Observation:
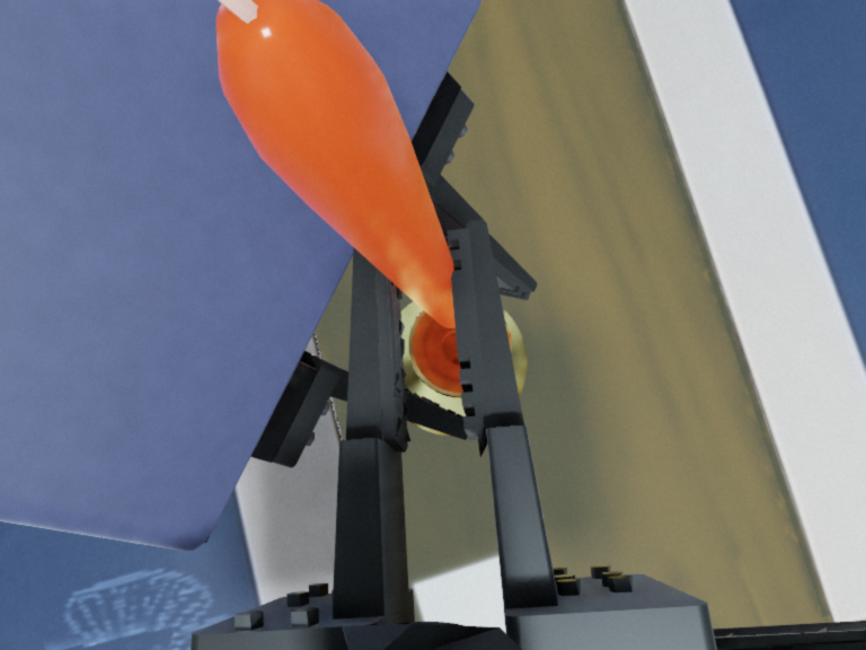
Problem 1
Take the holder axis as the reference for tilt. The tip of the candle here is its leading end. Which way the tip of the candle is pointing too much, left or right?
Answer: It points too much to the right.
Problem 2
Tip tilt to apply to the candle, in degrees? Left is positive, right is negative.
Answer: +5°
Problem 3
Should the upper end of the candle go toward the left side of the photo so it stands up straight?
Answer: No
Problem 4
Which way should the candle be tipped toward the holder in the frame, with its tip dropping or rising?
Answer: dropping
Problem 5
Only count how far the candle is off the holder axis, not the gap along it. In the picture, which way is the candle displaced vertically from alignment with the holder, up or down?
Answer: Up
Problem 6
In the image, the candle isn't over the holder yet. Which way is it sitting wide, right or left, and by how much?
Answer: Left, 3.0 mm
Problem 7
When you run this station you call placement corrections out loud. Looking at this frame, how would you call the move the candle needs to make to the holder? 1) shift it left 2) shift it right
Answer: 2
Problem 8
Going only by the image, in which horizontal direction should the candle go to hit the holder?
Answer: Rightward
